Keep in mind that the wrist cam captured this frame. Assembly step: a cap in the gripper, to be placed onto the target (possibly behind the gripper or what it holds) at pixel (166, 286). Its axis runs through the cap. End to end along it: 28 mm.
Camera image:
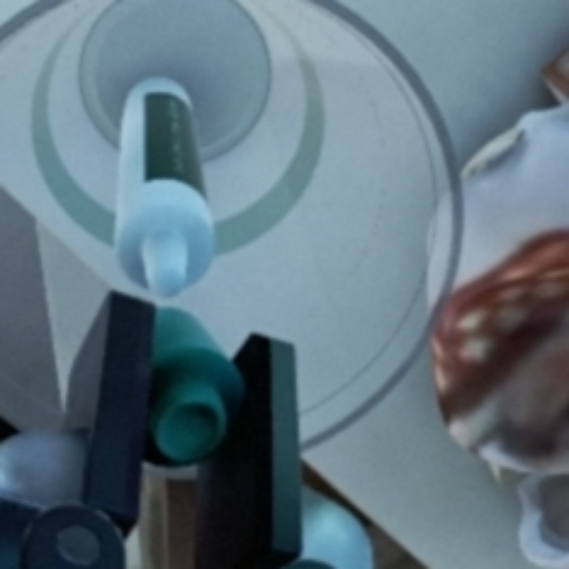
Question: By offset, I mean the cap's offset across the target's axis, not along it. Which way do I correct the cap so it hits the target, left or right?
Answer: right
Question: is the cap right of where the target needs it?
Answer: no
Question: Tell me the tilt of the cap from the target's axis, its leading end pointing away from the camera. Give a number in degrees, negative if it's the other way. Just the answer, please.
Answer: 8
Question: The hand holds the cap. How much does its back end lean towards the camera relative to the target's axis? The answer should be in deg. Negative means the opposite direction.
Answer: 8
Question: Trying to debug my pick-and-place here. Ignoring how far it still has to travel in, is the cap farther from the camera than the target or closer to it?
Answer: Farther
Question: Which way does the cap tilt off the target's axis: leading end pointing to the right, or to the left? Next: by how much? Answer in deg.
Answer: left, 10 degrees
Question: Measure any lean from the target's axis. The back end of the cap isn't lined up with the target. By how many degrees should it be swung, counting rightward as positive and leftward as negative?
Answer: -10°
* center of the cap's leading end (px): [156, 357]
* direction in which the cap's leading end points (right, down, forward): [-0.17, -0.16, 0.97]
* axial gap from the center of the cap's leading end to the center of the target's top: 7.9 mm
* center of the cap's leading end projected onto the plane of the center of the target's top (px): [156, 334]
